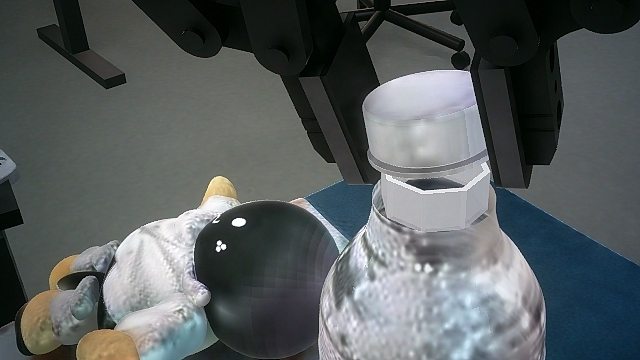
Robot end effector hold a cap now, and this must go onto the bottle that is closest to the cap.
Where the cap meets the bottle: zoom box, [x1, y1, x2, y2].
[350, 80, 540, 270]
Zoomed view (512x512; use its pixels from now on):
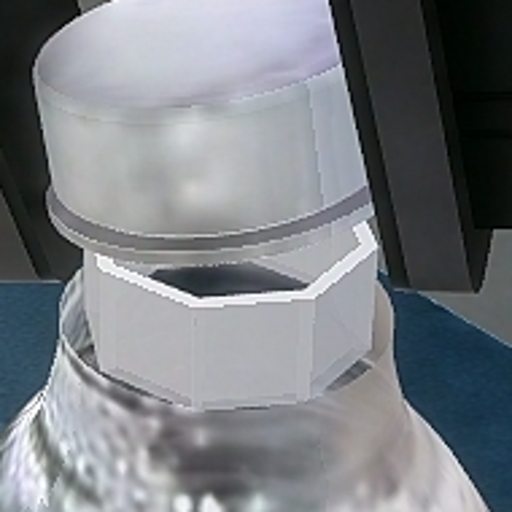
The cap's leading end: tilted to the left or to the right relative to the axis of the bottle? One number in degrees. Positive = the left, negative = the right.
-8
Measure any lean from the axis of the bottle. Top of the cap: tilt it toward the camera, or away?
Toward
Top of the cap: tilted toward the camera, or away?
Away
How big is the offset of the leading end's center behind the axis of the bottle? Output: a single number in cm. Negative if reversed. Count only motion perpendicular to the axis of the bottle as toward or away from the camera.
0.18
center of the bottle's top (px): (227, 227)
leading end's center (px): (226, 182)
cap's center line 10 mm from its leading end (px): (211, 76)
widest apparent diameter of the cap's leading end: 366 px
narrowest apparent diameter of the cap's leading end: 153 px
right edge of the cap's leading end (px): (411, 160)
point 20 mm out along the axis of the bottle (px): (232, 19)
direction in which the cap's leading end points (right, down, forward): [0.19, 0.88, 0.44]
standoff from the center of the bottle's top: 0.35 cm
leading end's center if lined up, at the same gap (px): (228, 192)
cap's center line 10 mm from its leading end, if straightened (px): (229, 79)
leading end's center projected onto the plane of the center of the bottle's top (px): (226, 216)
